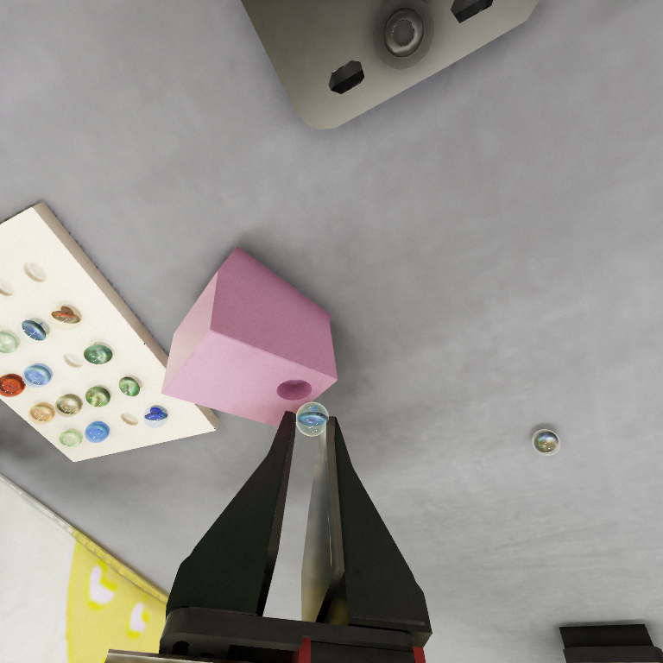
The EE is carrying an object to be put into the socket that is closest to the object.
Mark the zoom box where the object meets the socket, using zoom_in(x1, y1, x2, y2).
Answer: zoom_in(260, 350, 360, 450)
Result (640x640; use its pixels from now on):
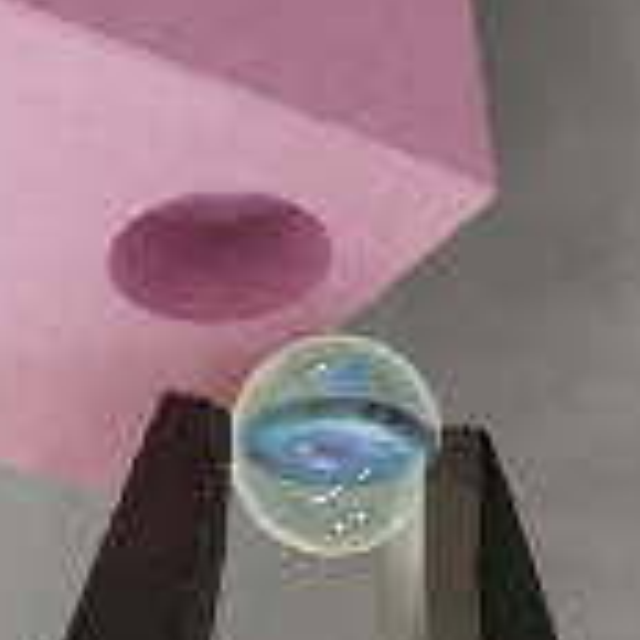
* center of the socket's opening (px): (221, 259)
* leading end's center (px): (337, 348)
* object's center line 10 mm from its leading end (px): (334, 486)
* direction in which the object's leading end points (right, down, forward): [-0.01, -0.77, 0.63]
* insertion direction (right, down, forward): [-0.11, -0.72, 0.68]
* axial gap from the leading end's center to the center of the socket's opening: 1.5 mm
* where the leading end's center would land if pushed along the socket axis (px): (336, 329)
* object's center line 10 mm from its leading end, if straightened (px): (349, 480)

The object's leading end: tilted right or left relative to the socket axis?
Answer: right

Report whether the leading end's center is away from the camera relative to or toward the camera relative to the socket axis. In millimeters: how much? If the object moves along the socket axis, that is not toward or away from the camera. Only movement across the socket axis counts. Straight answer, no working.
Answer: away, 9.1 mm

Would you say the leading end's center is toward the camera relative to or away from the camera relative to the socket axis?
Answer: away

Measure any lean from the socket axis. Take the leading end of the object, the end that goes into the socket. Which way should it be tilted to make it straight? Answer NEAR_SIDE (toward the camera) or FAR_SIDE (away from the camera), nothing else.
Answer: FAR_SIDE

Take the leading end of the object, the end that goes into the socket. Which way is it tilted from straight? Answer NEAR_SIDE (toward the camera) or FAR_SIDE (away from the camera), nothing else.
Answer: NEAR_SIDE
